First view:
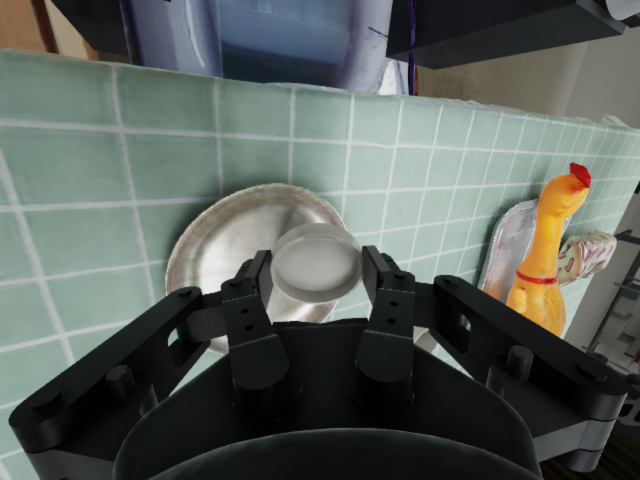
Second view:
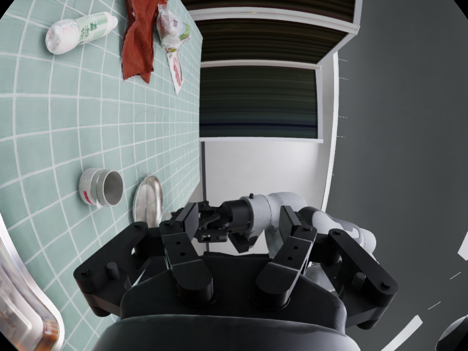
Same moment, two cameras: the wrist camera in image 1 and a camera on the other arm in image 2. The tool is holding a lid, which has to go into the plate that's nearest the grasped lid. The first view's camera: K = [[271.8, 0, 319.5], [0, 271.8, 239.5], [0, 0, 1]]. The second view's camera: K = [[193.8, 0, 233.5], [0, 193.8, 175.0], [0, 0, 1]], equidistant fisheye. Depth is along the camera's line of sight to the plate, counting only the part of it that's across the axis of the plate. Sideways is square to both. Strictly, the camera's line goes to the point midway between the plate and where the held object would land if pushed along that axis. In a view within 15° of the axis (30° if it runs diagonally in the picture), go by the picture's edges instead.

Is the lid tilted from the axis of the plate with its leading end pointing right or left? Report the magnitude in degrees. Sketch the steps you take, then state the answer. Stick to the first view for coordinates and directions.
Leading end at [317, 259]
10 mm back along its center line: [317, 271]
If it were straight, that would be at [325, 267]
The difference has a component of 8.5 px left
At about 1.78 px/mm, that's 8.5 / 1.78 = 4.8 mm
Its tail end leans asin(4.8 / 10) = 29° that way, so its leading end points right
Answer: right, 29°
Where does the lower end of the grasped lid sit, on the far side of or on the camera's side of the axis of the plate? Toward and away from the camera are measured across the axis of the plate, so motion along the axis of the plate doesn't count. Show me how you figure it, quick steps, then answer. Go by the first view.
The first view: leading end at [317, 259], plate at [272, 276]
The second view: leading end at [168, 224], plate at [150, 207]
Let g be the gap along the axis, d the offset away from the first view's camera, and s the offset to the right in the first view
s ≈ 28.4 mm
In the first view it looks 8.0 mm out along the axis: 0.57 g + 0.82 d - 0.1 s = 8.0
In the second view it looks 39.8 mm out along the axis: 0.9 g - 0.4 d - 0.19 s = 39.8
Solving: g = 42.9 mm, d = -16.6 mm
Answer: camera's side
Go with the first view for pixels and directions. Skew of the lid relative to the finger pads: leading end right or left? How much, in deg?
0°
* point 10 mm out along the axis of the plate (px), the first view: [277, 282]
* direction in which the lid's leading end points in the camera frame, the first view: [-0.05, -0.59, 0.81]
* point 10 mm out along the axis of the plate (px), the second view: [155, 207]
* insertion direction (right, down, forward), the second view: [-1.00, -0.03, 0.04]
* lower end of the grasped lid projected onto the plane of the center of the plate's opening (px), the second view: [150, 222]
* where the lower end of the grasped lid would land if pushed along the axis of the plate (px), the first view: [288, 235]
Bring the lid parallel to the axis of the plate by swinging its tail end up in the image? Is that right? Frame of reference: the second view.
no
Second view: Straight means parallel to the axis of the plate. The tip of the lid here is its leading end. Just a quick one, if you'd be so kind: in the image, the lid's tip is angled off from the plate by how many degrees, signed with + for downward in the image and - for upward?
+25°
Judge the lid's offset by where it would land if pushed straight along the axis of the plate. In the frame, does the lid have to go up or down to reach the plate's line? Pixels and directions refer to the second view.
It has to go up in the frame.
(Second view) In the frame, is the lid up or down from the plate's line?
It's down from the line in the frame.
